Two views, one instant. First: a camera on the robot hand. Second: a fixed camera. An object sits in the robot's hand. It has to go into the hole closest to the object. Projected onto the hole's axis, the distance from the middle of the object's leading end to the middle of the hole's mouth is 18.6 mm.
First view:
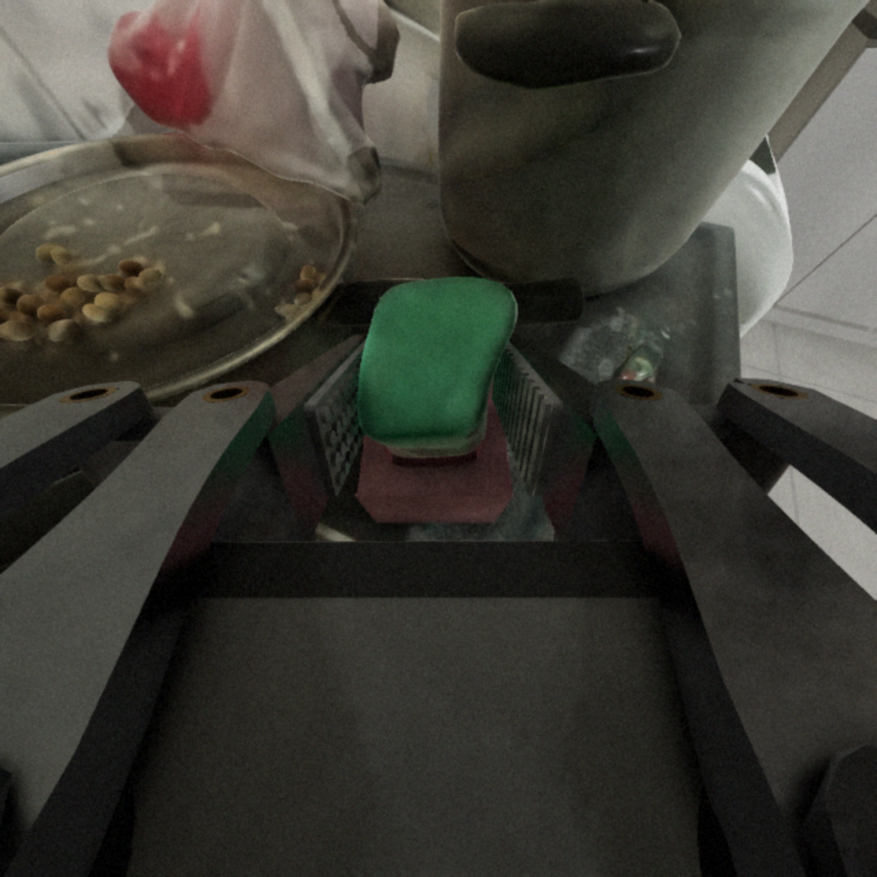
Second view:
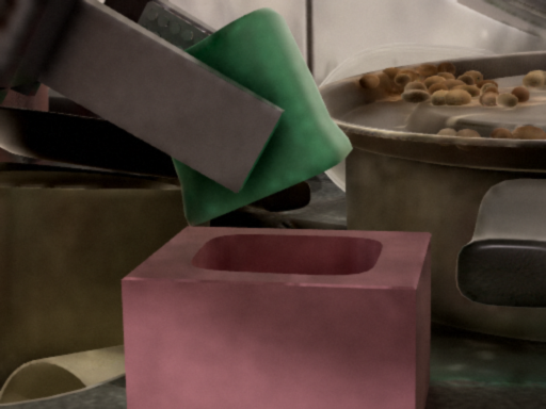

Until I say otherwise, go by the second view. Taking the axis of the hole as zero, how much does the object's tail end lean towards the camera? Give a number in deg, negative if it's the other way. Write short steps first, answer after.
If it were straight, the object would be seen about 80° from end-on
It's seen about 85° from end-on
Its tail end leans 85 - 80 = 5° away from the camera, so its lower end points towards the camera
Answer: -5
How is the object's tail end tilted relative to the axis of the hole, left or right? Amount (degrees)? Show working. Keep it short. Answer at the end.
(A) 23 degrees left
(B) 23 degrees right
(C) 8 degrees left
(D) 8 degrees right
Lower end at [270, 186]
30 mm back along its center line: [225, 86]
If it were straight, that would be at [268, 76]
The difference has a component of 43.9 px left
At about 3.72 px/mm, that's 43.9 / 3.72 = 11.8 mm
Its tail end leans asin(11.8 / 30) = 23° that way, so its lower end points right
Answer: A
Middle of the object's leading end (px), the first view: [435, 398]
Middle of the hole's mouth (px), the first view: [434, 415]
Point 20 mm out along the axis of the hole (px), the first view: [434, 387]
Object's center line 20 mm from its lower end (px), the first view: [435, 383]
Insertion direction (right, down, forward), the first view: [0.00, 0.48, 0.88]
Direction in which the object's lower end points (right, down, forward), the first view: [0.00, 0.09, 1.00]
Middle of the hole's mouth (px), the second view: [287, 253]
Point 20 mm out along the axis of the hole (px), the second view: [286, 181]
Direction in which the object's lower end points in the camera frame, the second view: [0.41, 0.91, 0.11]
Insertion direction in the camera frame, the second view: [0.02, 0.98, 0.20]
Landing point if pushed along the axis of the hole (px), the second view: [272, 253]
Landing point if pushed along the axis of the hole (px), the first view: [436, 423]
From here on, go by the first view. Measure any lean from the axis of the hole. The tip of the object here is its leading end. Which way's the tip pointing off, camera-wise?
Away from the camera.
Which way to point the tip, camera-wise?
Toward the camera.
